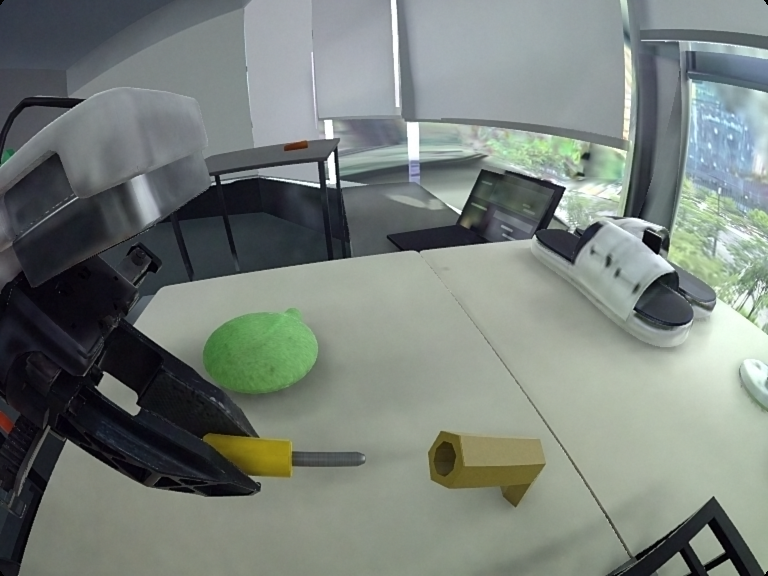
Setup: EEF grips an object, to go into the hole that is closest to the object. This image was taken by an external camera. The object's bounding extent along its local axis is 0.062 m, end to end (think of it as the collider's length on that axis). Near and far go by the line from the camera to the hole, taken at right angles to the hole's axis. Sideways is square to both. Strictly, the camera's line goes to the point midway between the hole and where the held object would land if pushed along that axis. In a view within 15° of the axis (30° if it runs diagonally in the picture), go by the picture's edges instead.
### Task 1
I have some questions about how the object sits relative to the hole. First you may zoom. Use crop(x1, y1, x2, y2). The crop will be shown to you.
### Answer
crop(240, 286, 530, 576)
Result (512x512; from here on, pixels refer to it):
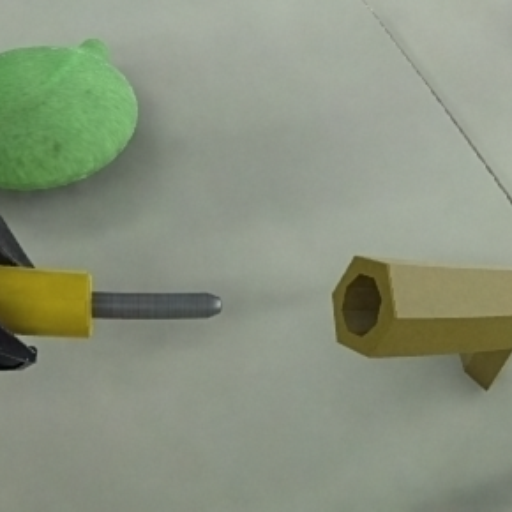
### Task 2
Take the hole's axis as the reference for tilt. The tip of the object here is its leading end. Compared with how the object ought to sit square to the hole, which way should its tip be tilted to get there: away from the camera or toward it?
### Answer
Away from the camera
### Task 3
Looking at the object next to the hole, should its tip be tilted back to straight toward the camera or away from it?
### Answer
Its tip should be tilted back away from the camera.
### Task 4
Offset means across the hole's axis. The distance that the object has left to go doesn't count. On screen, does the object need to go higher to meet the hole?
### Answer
Yes
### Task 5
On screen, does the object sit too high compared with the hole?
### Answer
No
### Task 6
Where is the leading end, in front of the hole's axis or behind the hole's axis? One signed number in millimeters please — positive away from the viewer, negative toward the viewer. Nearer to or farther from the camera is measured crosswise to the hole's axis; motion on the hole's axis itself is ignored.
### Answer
3.7
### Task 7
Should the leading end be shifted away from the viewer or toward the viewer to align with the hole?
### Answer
toward
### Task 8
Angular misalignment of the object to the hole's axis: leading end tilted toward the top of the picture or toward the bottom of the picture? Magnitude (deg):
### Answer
up, 9°
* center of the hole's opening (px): (360, 305)
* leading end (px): (220, 305)
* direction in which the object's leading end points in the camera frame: [0.97, 0.07, 0.23]
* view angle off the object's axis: 79°
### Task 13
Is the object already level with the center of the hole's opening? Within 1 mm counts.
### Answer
no
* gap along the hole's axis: 34.9 mm
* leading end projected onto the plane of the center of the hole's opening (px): (351, 315)
